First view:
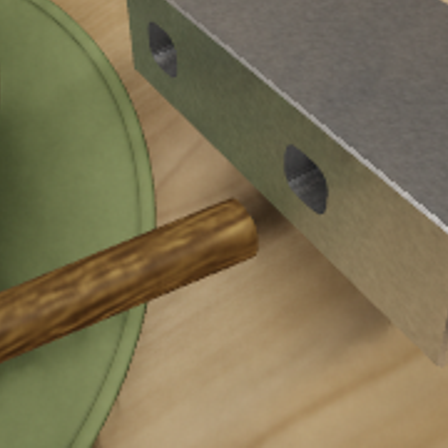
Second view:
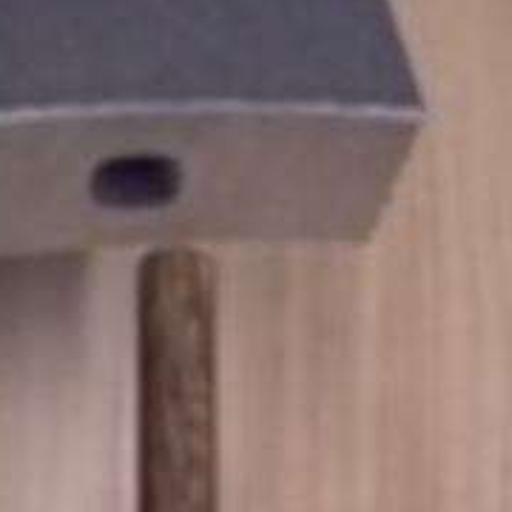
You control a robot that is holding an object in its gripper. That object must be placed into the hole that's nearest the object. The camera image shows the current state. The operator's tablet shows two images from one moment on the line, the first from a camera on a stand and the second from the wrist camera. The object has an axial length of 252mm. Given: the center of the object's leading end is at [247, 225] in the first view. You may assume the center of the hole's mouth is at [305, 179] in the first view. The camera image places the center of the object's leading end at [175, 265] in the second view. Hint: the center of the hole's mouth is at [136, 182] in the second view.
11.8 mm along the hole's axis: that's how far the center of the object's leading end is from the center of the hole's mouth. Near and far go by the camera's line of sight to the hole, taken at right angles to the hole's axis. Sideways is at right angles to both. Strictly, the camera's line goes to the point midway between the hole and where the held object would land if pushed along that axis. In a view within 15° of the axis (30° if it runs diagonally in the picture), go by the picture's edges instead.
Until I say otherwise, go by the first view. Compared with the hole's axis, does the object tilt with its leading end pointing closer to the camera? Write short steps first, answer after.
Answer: Leading end at [247, 225]
30 mm back along its center line: [31, 314]
If it were straight, that would be at [42, 336]
The difference has a component of 2.6 px farther from the camera
At about 1.18 px/mm, that's 2.6 / 1.18 = 2.2 mm
Its back end leans asin(2.2 / 30) = 4° that way, so its leading end points closer to the camera
Answer: yes
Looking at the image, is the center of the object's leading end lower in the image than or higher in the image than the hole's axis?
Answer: lower
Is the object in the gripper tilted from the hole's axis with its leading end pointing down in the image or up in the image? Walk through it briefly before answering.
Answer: Leading end at [247, 225]
30 mm back along its center line: [31, 314]
If it were straight, that would be at [42, 336]
The difference has a component of 25.1 px up in the image
At about 8.53 px/mm, that's 25.1 / 8.53 = 2.9 mm
Its back end leans asin(2.9 / 30) = 6° that way, so its leading end points down in the image
Answer: down
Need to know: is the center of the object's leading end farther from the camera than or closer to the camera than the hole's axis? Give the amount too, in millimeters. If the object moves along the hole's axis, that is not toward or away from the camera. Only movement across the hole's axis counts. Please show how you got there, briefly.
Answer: The first view: leading end at [247, 225], hole at [305, 179]
The second view: leading end at [175, 265], hole at [136, 182]
Let g be the gap along the axis, d the offset away from the first view's camera, and s the offset downward in the first view
s ≈ 1.7 mm
In the first view it looks 9.7 mm out along the axis: 0.88 g + 0.47 d = 9.7
In the second view it looks 2.3 mm across the axis (right is positive): -0.71 d + 0.7 s = 2.3
Solving: g = 11.9 mm, d = -1.6 mm
Answer: 1.6 mm closer
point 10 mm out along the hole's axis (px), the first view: [247, 210]
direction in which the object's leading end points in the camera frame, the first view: [0.91, -0.30, 0.30]
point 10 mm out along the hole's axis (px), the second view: [148, 254]
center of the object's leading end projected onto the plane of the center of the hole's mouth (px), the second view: [160, 179]
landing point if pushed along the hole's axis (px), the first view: [316, 187]
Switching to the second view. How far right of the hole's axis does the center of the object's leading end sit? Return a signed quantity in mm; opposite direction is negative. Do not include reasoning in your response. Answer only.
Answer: 2.3
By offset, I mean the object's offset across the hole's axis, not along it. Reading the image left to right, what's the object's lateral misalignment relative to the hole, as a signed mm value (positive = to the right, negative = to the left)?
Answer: +2.3 mm
